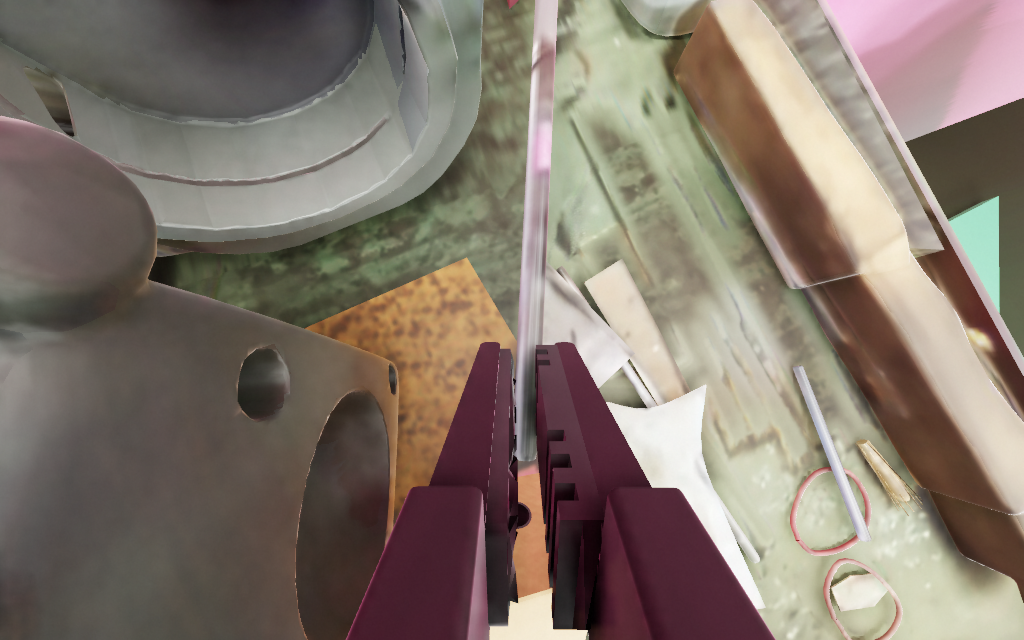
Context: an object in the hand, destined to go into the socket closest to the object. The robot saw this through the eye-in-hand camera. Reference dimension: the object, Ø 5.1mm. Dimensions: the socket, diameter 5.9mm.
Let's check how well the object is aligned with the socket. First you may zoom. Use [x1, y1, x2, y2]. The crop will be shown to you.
[400, 330, 690, 620]
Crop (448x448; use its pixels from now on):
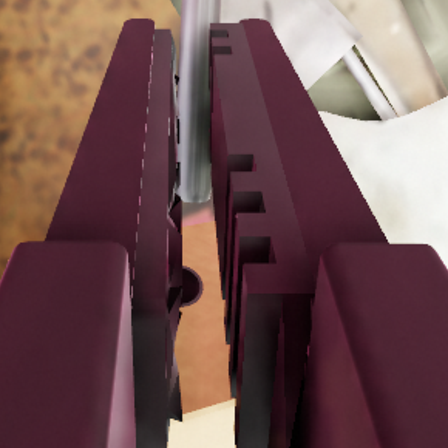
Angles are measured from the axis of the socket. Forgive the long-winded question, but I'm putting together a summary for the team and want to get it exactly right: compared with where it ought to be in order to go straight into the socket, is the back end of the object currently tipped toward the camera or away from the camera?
Away
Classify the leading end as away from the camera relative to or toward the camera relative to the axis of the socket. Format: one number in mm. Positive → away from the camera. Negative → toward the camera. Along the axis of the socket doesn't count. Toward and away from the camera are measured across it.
-3.3
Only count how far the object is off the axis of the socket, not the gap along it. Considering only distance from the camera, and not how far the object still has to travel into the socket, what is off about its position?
It is too close to the camera
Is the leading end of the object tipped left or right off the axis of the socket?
Right
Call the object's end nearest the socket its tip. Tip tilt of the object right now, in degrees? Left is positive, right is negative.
-3°
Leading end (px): (191, 196)
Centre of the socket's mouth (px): (178, 285)
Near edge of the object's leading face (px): (190, 203)
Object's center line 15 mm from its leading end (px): (197, 75)
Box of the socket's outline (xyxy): [158, 267, 199, 303]
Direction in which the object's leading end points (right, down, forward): [-0.05, 0.99, -0.09]
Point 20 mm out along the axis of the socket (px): (190, 167)
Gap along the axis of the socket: 18.1 mm
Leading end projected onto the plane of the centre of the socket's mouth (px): (180, 305)
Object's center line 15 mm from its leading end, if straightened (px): (202, 91)
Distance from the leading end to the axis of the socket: 3.3 mm
